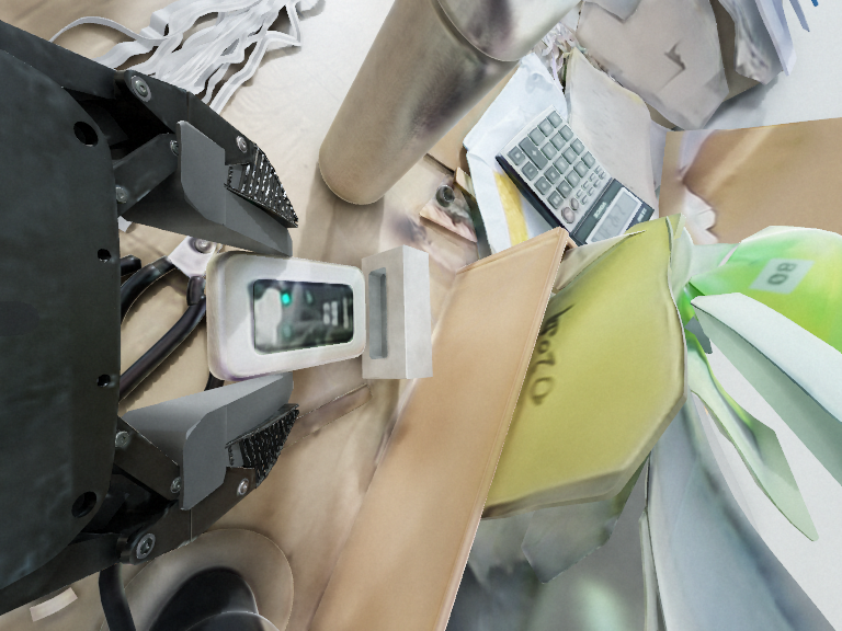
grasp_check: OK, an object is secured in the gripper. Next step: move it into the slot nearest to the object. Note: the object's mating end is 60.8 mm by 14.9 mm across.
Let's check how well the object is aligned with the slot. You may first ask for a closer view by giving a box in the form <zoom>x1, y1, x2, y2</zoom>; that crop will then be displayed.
<zoom>130, 180, 410, 460</zoom>
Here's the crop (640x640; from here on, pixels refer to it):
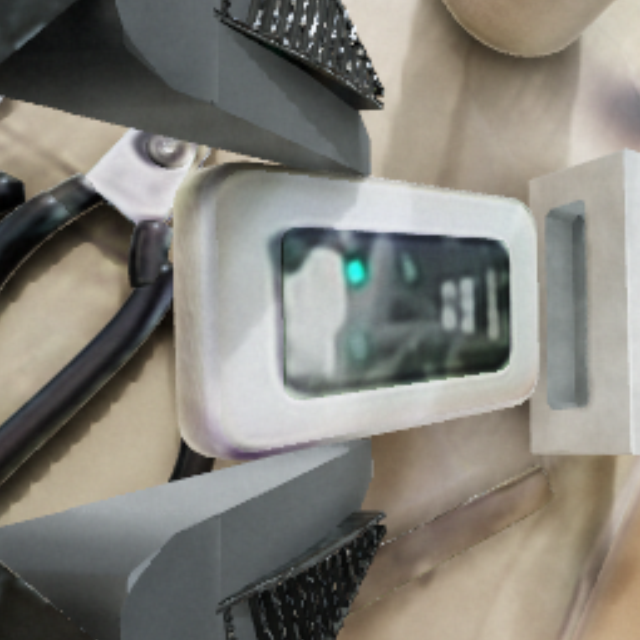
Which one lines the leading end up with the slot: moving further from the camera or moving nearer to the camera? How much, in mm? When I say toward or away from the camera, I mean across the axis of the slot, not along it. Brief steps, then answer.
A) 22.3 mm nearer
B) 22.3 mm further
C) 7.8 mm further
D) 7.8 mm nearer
Leading end at (523, 301), slot at (566, 304)
Gap along the axis ≈ 10.5 mm
Pushed straight in, it lands at (549, 304)
Its miss has a component of 16.6 px further from the camera
Scale that way ≈ 2.14 px/mm
Offset = 16.6 / 2.14 = 7.8 mm
=> D
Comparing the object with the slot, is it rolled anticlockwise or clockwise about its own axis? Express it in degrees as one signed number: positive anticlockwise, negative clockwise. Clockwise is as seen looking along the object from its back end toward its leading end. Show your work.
Across its leading end, its midline runs from (521, 218) to (524, 383)
Matched to the slot, that would run from (515, 219) to (531, 383)
So it's rolled about 6° clockwise
=> -6
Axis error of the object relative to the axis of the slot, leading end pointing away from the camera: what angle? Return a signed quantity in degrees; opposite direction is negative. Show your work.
Leading end at (523, 301)
50 mm back along its center line: (386, 305)
If it were straight, that would be at (370, 284)
The difference has a component of 15.8 px nearer to the camera
At about 2.04 px/mm, that's 15.8 / 2.04 = 7.7 mm
Its back end leans asin(7.7 / 50) = 9° that way, so its leading end points further from the camera
=> 9
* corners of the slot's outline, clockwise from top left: (545, 209), (585, 198), (589, 408), (547, 410)
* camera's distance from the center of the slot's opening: 24.2 cm
